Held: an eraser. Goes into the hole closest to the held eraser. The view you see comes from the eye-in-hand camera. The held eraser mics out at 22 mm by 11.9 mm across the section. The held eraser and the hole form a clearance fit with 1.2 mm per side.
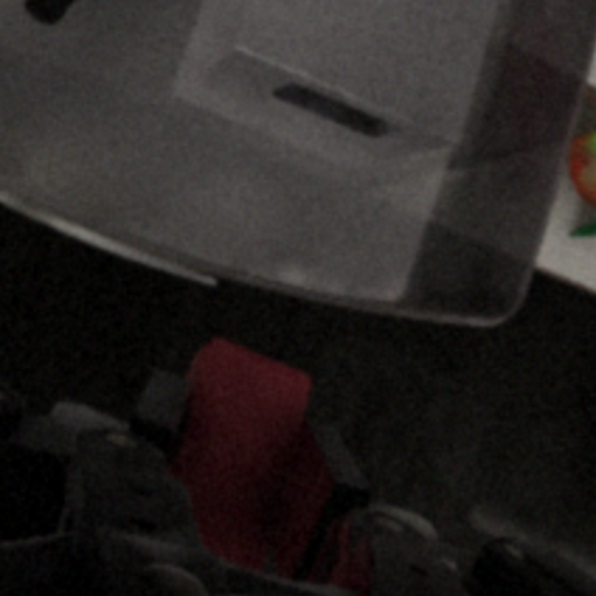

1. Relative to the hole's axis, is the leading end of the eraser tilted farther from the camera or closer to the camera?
Farther
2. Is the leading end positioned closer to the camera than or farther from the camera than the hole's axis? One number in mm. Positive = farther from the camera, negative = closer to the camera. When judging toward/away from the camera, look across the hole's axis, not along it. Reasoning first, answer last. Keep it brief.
Leading end at (254, 362), hole at (336, 112)
Gap along the axis ≈ 50.3 mm
Pushed straight in, it lands at (334, 122)
Its miss has a component of 10.2 px farther from the camera
Scale that way ≈ 1.32 px/mm
Offset = 10.2 / 1.32 = 7.7 mm
So: +7.7
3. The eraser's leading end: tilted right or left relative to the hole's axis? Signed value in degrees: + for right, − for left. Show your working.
Leading end at (254, 362)
30 mm back along its center line: (213, 505)
If it were straight, that would be at (204, 506)
The difference has a component of 7.7 px right
At about 5.38 px/mm, that's 7.7 / 5.38 = 1.4 mm
Its tail end leans asin(1.4 / 30) = 3° that way, so its leading end points left
So: -3
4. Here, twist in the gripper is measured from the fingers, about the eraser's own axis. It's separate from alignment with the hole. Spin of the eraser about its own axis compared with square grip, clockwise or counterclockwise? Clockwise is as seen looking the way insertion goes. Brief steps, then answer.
Across its leading end, its midline runs from (204, 341) to (303, 382)
Square in the fingers, that would run from (202, 344) to (307, 379)
So it's rolled about 10° clockwise
So: Clockwise
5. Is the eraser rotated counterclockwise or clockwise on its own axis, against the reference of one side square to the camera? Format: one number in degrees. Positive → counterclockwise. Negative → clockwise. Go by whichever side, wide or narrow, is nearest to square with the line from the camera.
-17
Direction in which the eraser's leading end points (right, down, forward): [0.28, -0.74, 0.62]
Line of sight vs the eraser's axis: 65°
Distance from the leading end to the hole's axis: 7.7 mm
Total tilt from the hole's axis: 26°
